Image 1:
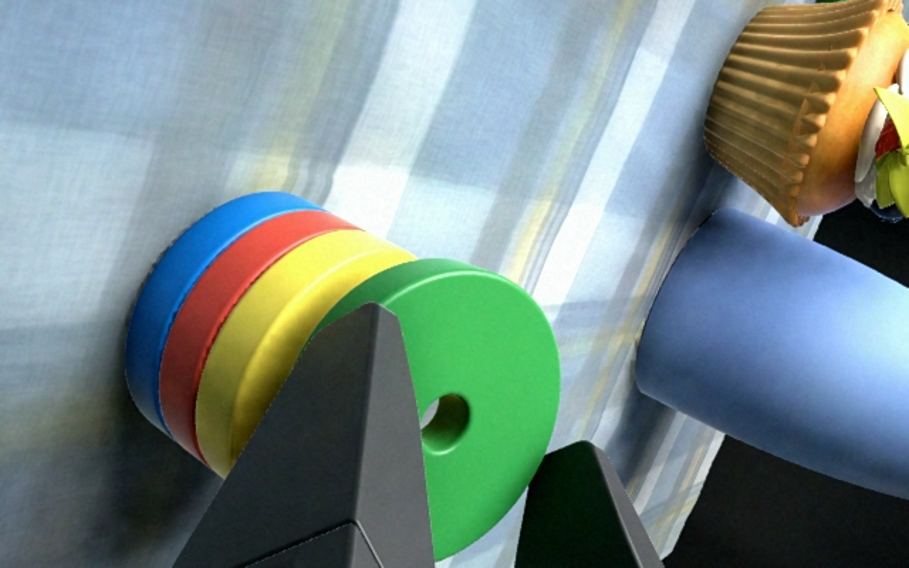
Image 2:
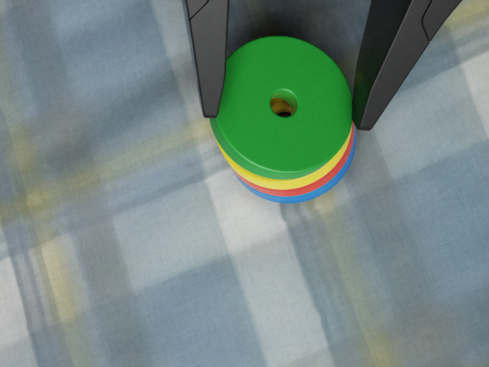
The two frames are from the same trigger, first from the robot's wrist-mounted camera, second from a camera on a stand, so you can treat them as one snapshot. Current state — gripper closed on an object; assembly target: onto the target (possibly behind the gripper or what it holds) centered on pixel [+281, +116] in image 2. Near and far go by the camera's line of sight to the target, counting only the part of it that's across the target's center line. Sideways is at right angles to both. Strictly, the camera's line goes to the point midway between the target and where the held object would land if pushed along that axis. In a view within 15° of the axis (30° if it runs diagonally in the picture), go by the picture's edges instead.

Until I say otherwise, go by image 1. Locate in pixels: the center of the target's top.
(345, 381)

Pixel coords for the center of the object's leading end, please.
(413, 404)

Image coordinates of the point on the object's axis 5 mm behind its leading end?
(434, 416)

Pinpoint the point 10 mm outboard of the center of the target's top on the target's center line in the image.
(395, 413)

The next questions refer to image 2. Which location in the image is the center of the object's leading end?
(277, 111)

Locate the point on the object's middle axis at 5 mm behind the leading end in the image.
(281, 106)

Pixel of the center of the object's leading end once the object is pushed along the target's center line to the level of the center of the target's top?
(283, 124)

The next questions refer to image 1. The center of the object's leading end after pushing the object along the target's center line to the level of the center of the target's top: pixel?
(352, 366)

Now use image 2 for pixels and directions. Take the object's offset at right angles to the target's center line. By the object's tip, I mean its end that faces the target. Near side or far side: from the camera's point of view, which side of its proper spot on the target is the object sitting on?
Near side

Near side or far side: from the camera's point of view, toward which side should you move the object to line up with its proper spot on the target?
Far side

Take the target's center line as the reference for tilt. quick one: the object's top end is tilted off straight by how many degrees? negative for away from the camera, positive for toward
+9°

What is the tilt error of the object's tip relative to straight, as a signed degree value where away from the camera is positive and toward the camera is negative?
+9°
